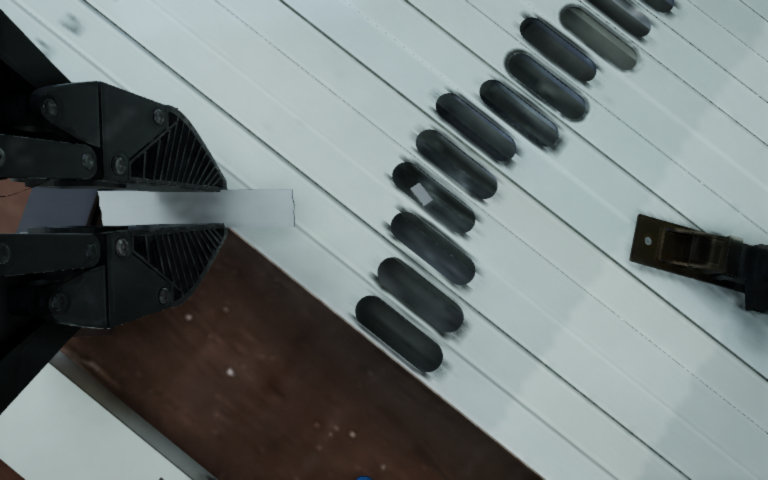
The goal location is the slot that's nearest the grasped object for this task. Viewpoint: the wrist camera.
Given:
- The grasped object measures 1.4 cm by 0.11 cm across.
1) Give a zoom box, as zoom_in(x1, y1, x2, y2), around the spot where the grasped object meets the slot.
zoom_in(0, 90, 220, 310)
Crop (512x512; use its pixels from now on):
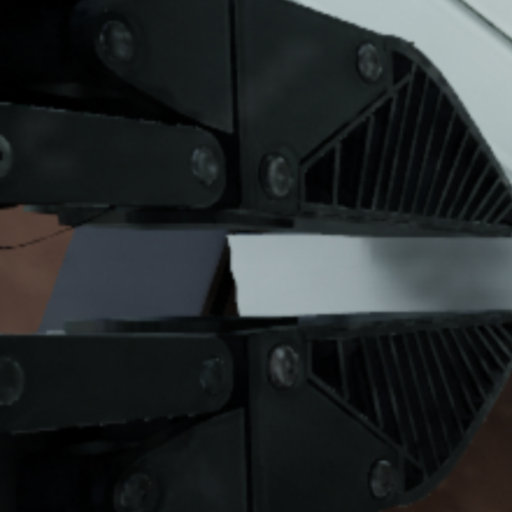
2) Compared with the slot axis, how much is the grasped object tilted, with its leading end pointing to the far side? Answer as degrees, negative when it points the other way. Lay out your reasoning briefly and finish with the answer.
If it were straight, the grasped object would be seen about 64° from end-on
It's seen about 55° from end-on
Its tail end leans 64 - 55 = 9° to the near side, so its leading end points to the far side
=> 9
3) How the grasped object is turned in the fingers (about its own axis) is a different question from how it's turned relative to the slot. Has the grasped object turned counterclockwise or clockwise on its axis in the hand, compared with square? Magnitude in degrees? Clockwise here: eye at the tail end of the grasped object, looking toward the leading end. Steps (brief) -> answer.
Across its leading end, its midline runs from (227, 234) to (241, 318)
Square in the fingers, that would run from (232, 233) to (235, 319)
So it's rolled about 11° counterclockwise
=> Counterclockwise, 11°
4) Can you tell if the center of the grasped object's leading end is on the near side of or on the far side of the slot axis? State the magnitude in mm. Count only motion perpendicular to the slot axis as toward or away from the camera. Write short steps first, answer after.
Leading end at (234, 276), slot at (231, 267)
Gap along the axis ≈ 5.2 mm
Pushed straight in, it lands at (202, 269)
Its miss has a component of 28.0 px to the near side
Scale that way ≈ 3.07 px/mm
Offset = 28.0 / 3.07 = 9.1 mm
=> Near side, 9.1 mm
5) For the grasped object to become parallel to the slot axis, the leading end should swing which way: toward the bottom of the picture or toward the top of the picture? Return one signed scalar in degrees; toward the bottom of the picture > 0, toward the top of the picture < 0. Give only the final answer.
-12
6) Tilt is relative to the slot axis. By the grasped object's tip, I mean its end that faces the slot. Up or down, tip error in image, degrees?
Down 12°
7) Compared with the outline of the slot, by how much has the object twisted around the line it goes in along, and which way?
Anticlockwise, 25°.
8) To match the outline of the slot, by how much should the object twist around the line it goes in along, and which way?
Clockwise, 25°.
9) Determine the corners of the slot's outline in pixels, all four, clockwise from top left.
(241, 217), (253, 223), (221, 318), (209, 313)
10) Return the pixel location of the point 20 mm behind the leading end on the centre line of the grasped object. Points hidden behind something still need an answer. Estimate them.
(350, 276)
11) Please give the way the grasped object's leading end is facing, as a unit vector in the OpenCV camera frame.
[-0.99, 0.00, 0.10]
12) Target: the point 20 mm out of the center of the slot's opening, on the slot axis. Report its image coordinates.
(348, 294)
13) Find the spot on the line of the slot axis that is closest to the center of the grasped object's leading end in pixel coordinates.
(262, 275)
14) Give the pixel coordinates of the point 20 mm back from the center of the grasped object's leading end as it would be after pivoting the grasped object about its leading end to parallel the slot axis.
(356, 304)
